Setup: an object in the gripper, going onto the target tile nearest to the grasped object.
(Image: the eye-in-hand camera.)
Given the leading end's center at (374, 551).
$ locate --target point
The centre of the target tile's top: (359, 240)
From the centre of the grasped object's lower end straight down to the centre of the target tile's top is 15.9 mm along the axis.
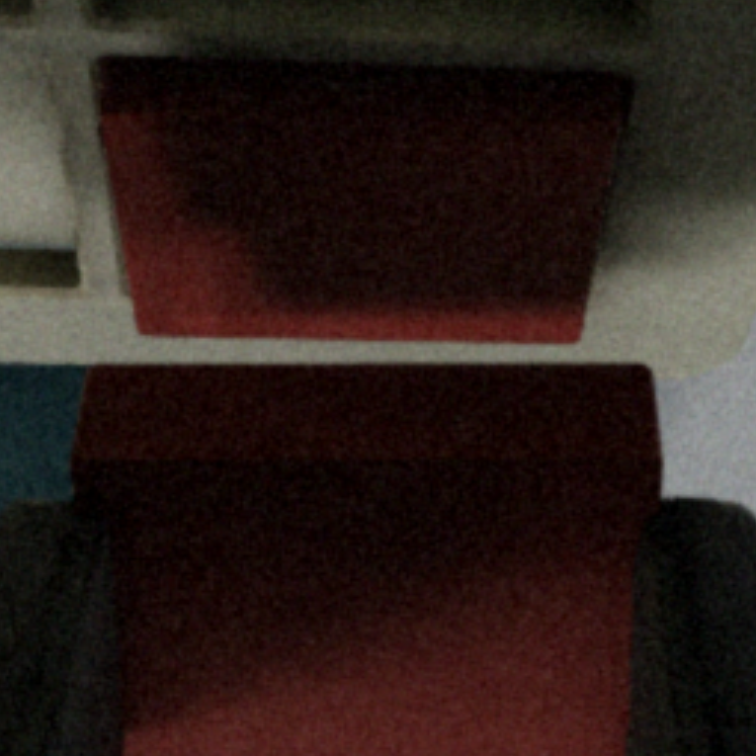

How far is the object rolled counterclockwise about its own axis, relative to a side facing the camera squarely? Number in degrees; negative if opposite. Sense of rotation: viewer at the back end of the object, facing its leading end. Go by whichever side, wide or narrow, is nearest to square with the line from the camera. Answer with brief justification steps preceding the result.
Across its leading end, its midline runs from (107, 551) to (641, 551)
Square to the camera, that would run from (106, 544) to (641, 557)
So it's rolled about 2° counterclockwise
=> +2
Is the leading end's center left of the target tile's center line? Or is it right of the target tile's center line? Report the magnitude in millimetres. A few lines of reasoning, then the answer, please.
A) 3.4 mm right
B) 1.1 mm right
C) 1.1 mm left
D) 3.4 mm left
Leading end at (374, 551), target tile at (359, 240)
Gap along the axis ≈ 15.9 mm
Pushed straight on, it lands at (380, 235)
Its miss has a component of 21.0 px right
Scale that way ≈ 19.23 px/mm
Offset = 21.0 / 19.23 = 1.1 mm
=> B
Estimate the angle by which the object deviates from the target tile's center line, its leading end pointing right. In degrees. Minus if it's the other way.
0
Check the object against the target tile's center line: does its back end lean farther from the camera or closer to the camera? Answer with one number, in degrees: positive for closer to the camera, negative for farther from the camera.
+19
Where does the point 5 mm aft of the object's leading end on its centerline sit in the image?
(371, 647)
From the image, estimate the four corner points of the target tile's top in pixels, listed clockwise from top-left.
(94, 112), (624, 122), (582, 349), (134, 341)
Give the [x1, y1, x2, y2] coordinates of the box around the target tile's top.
[94, 112, 624, 349]
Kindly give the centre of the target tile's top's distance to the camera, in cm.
11.6 cm
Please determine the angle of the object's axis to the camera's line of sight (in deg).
52°
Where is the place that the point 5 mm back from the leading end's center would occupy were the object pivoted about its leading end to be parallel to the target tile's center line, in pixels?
(371, 664)
